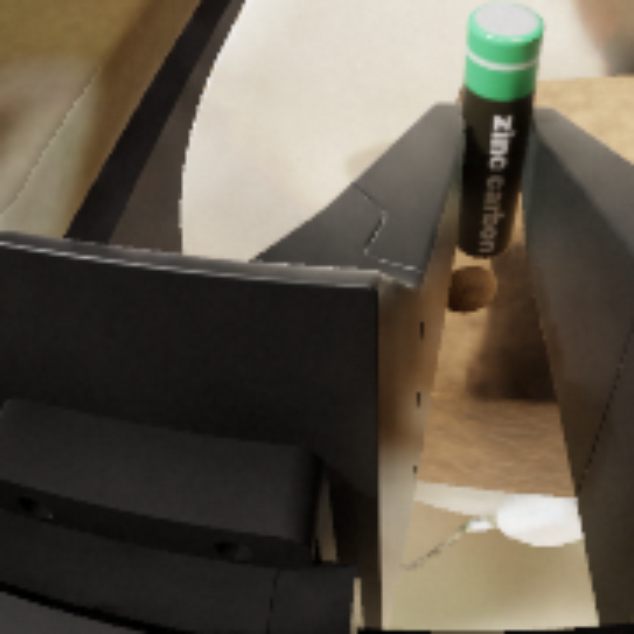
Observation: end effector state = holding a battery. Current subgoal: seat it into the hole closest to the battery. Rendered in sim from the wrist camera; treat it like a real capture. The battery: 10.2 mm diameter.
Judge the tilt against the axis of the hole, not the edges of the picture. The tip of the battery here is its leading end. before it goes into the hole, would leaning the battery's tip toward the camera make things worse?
no
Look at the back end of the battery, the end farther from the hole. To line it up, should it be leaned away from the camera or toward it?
Away
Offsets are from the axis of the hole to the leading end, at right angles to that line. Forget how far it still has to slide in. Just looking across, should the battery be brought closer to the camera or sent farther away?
farther away
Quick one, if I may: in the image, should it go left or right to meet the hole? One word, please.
left
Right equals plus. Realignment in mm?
-4.6 mm
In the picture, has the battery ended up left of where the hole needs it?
No
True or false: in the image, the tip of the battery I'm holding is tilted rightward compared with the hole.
False
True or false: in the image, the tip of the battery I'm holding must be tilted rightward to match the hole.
True
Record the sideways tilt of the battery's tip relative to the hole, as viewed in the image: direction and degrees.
Left, 14°
